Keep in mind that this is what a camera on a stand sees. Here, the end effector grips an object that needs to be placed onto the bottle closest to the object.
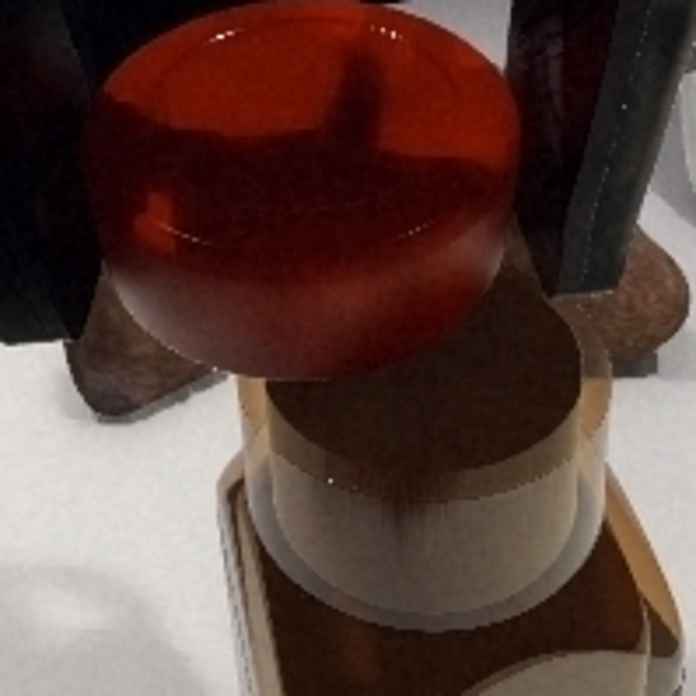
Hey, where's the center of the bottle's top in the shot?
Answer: [419, 343]
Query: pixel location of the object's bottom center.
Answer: [307, 203]
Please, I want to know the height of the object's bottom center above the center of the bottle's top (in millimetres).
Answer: 11.6
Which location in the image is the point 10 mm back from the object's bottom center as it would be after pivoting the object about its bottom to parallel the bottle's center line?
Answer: [301, 121]
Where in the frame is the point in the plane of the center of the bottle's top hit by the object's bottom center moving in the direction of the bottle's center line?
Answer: [314, 291]
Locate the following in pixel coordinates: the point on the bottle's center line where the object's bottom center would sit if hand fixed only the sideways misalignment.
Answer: [416, 246]
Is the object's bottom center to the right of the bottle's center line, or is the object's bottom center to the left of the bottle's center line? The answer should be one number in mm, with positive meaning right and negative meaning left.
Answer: -11.3
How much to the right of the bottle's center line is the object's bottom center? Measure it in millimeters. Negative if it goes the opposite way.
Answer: -11.3
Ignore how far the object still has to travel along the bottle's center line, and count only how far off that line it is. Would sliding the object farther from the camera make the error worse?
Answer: Yes
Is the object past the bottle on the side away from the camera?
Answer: Yes
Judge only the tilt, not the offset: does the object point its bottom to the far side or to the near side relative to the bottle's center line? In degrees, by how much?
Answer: 18.0° to the far side
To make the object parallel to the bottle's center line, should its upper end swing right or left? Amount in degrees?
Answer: 1.9° left
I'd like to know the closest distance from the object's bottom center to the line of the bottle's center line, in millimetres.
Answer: 15.4
